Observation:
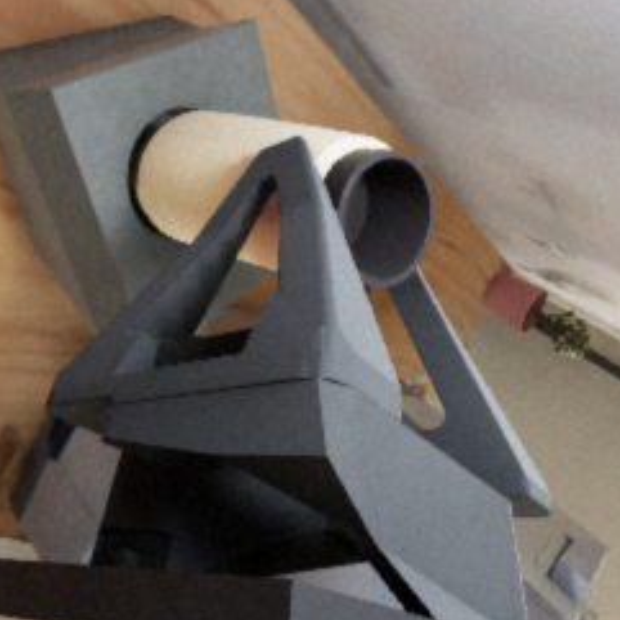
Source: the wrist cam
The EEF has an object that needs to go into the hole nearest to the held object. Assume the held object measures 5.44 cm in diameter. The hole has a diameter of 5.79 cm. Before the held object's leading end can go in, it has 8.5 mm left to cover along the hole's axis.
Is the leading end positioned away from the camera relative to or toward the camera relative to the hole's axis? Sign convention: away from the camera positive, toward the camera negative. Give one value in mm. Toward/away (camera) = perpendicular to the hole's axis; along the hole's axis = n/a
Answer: -1.4
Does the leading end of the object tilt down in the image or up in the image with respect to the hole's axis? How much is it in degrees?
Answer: up, 2.7°
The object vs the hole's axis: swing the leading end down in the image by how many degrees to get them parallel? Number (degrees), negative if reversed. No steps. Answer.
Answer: 2.7
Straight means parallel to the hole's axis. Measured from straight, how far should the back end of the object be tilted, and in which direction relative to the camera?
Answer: 14.2°, away from the camera
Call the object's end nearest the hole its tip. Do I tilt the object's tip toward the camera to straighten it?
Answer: Yes.
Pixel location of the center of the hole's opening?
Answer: (184, 173)
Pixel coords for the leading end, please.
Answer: (194, 174)
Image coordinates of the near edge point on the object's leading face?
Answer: (135, 167)
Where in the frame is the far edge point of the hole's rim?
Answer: (232, 178)
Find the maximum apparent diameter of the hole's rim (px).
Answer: 134 px
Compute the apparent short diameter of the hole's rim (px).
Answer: 104 px
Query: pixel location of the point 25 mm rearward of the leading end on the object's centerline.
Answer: (222, 181)
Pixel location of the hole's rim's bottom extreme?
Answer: (176, 240)
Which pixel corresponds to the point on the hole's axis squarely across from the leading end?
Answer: (197, 174)
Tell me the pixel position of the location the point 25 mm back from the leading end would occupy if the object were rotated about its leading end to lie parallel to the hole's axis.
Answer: (235, 179)
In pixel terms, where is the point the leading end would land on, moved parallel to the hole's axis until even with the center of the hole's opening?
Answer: (182, 173)
